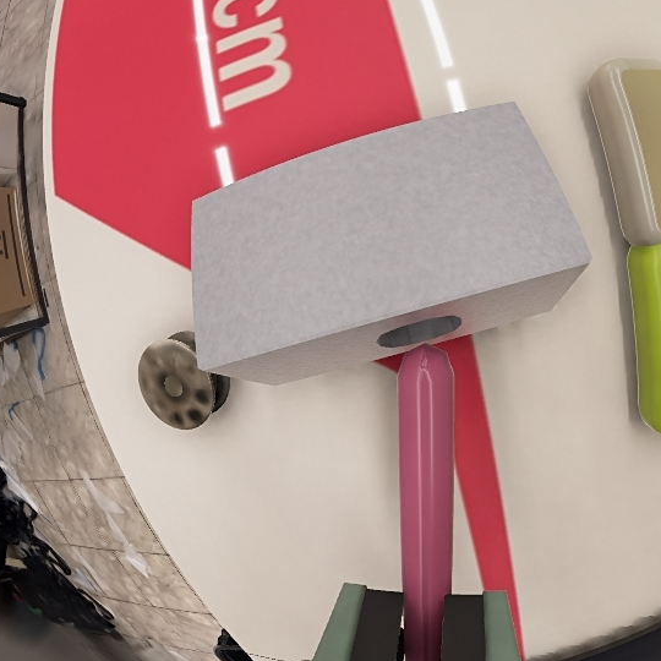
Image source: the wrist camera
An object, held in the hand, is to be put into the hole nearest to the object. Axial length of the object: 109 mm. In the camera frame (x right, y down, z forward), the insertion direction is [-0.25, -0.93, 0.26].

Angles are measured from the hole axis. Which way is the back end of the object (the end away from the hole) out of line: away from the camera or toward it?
Away from the camera
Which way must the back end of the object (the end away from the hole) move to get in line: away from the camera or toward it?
Toward it
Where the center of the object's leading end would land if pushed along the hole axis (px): (422, 332)
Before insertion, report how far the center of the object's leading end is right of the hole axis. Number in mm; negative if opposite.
0.5
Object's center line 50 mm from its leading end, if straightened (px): (495, 606)
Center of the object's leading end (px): (425, 343)
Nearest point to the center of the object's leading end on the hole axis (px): (422, 343)
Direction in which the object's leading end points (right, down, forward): [-0.01, -1.00, 0.04]
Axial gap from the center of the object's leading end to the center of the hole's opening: 2.0 mm
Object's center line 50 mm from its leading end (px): (427, 587)
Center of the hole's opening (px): (420, 332)
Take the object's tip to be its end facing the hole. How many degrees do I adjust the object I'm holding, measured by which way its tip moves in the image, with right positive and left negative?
-14.3°
